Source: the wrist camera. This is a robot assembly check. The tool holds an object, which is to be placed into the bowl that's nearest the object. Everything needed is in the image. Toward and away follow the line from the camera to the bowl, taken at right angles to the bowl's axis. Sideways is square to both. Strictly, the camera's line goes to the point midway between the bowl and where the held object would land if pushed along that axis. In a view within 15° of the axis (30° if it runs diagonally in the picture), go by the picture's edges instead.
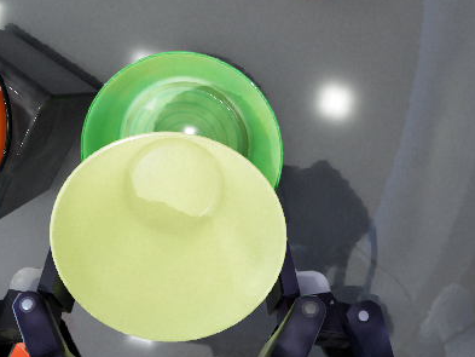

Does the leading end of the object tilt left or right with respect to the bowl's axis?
Left
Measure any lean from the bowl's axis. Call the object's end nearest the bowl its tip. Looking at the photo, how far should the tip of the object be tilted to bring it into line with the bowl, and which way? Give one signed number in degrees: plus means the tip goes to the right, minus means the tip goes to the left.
5°
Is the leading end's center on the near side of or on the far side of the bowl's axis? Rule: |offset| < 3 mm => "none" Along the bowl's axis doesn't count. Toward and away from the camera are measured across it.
Far side
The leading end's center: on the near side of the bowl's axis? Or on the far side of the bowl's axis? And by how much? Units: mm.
Far side, 15.2 mm
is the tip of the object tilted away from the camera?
yes
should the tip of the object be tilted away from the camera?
no
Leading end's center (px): [173, 185]
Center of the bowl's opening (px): [178, 156]
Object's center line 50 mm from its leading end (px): [170, 217]
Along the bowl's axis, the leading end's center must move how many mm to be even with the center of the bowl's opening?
Unclear from nearly end-on: roughly 0 to 6 mm. A look from the side would settle it.
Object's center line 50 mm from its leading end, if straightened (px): [155, 220]
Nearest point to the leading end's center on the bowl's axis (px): [177, 158]
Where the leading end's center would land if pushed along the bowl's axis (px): [174, 183]
